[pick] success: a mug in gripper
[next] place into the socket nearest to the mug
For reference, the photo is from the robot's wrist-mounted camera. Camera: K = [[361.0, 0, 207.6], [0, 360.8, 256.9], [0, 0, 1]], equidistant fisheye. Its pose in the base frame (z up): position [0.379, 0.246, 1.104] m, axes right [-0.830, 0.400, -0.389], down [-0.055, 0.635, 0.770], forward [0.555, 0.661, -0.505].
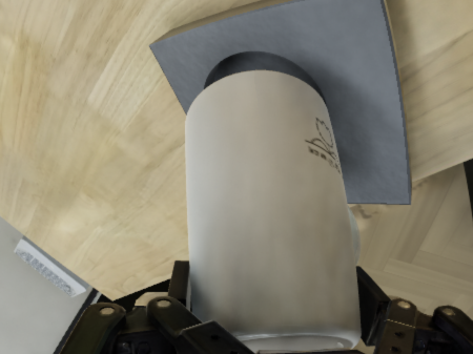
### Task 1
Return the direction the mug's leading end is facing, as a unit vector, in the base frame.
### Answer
[0.30, -0.27, -0.92]
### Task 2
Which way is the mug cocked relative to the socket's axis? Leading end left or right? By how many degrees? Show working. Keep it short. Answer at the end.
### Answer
Leading end at (257, 128)
50 mm back along its center line: (265, 196)
If it were straight, that would be at (226, 182)
The difference has a component of 40.7 px right
At about 2.02 px/mm, that's 40.7 / 2.02 = 20.1 mm
Its tail end leans asin(20.1 / 50) = 24° that way, so its leading end points left
Answer: 24° left
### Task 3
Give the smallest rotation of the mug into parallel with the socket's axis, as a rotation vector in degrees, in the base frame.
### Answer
[16, 18, 0]
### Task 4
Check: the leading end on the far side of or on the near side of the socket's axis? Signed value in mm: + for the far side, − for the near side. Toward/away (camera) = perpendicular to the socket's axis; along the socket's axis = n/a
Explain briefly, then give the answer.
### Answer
Leading end at (257, 128), socket at (262, 111)
Gap along the axis ≈ 33.4 mm
Pushed straight in, it lands at (272, 101)
Its miss has a component of 13.0 px to the near side
Scale that way ≈ 1.22 px/mm
Offset = 13.0 / 1.22 = 10.7 mm
Answer: -10.7
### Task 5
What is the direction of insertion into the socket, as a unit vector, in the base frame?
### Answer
[0.00, 0.00, -1.00]
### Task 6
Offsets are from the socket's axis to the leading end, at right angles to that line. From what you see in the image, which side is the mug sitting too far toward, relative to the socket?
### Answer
The right
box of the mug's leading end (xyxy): [185, 68, 328, 173]
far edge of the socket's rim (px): (239, 152)
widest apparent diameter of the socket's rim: 130 px
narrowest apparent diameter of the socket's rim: 104 px
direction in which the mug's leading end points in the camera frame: [0.00, -0.89, 0.45]
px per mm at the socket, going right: 1.5
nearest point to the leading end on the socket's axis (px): (247, 138)
